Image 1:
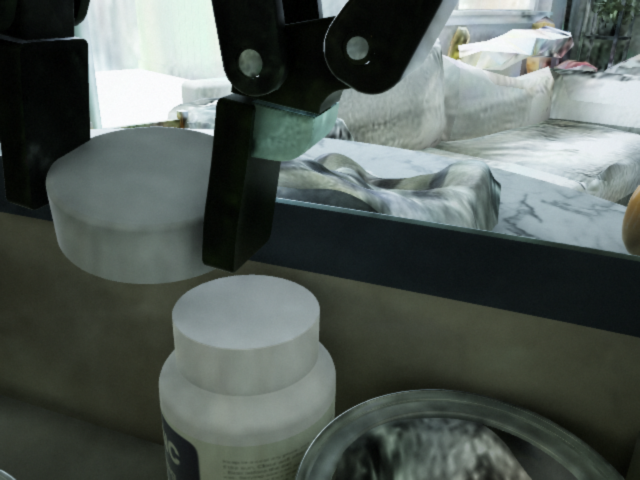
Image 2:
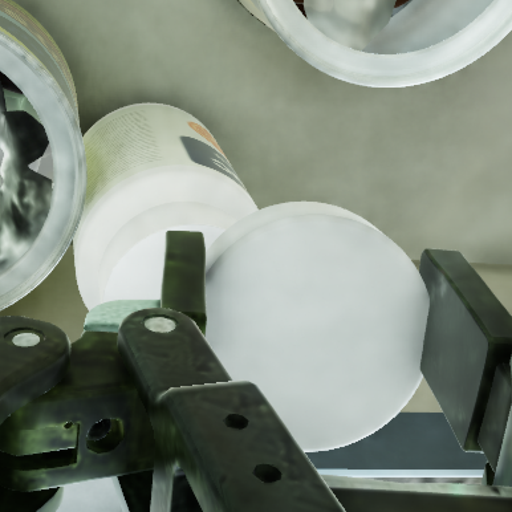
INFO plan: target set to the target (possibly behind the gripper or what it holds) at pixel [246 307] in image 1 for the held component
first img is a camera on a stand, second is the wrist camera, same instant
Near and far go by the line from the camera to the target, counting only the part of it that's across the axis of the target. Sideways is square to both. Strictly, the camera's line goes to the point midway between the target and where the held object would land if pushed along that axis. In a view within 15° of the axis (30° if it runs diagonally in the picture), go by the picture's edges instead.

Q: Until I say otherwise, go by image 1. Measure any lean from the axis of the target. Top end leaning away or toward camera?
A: toward

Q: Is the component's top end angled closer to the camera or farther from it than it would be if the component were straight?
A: It's angled closer to the camera.

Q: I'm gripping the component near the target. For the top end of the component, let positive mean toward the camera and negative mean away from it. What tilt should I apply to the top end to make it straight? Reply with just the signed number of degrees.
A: -14

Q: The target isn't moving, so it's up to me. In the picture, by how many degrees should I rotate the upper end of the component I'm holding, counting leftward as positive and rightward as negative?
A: 2°

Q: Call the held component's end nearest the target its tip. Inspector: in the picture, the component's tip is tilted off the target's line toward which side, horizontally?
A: Left

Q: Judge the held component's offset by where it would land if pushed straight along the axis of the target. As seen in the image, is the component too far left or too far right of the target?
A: Too far left

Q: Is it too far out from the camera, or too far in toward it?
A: Too far in toward the camera, 1.7 mm.

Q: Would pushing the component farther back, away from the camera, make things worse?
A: No

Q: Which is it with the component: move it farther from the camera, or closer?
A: Move it farther from the camera, 1.7 mm.
